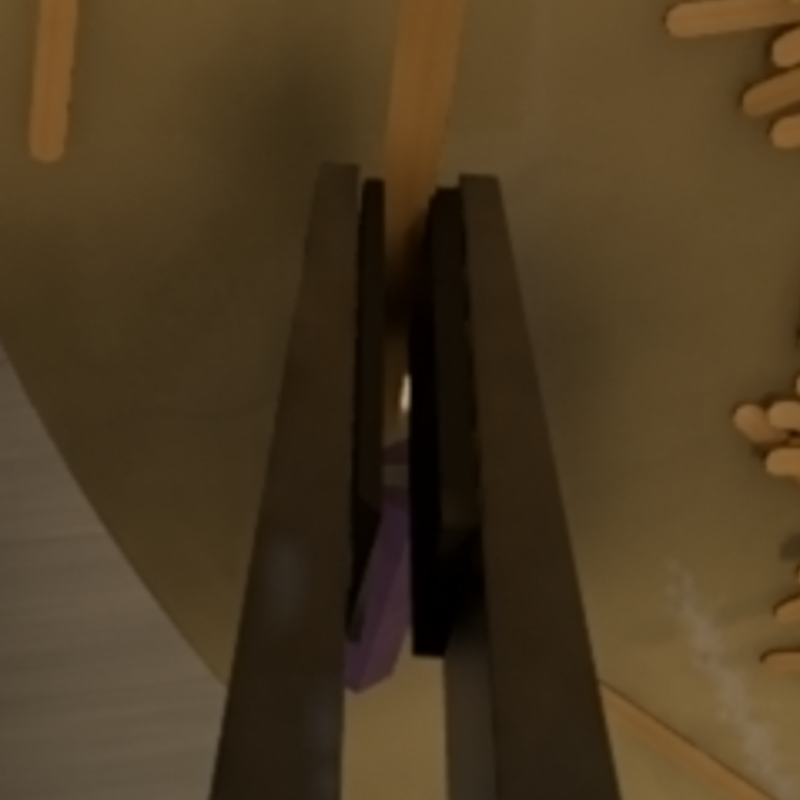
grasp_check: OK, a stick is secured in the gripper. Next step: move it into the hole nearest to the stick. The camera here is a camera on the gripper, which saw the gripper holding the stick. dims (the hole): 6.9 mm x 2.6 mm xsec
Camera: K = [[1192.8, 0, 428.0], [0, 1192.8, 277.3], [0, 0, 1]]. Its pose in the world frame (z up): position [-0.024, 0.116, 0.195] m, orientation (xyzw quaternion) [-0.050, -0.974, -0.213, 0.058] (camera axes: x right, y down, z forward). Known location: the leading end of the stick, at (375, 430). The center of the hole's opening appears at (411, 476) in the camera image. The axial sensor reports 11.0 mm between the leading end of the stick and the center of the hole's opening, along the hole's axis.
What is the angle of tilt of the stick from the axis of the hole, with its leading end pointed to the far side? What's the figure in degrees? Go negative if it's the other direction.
1.0
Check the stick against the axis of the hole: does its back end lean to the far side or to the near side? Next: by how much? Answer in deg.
near side, 1.0 deg
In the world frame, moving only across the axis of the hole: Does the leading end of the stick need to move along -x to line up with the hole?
yes
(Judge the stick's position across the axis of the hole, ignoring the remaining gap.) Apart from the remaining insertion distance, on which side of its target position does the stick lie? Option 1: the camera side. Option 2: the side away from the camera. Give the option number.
1
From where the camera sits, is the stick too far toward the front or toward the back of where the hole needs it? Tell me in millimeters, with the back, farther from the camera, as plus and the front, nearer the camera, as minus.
-3 mm
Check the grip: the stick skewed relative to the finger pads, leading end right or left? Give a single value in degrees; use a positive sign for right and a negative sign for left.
0.0
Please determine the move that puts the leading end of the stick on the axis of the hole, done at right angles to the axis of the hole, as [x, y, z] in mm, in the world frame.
[-6.6, 1.1, -1.1]
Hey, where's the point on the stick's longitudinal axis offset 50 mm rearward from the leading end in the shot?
(419, 109)
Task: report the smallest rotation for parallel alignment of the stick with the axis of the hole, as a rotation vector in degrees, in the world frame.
[-1, -1, -4]
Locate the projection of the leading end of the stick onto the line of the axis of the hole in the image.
(426, 426)
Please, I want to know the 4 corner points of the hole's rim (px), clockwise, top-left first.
(384, 466), (435, 469), (437, 486), (385, 483)
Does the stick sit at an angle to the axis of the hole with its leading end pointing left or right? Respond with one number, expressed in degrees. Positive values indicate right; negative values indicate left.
4.2
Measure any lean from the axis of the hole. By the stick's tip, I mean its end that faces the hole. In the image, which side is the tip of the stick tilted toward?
Right
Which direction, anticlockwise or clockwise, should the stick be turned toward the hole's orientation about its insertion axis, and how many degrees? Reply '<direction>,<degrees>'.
anticlockwise,14.9
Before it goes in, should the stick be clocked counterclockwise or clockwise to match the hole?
counterclockwise
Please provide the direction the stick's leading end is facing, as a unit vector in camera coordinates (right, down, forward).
[-0.12, 0.70, 0.70]
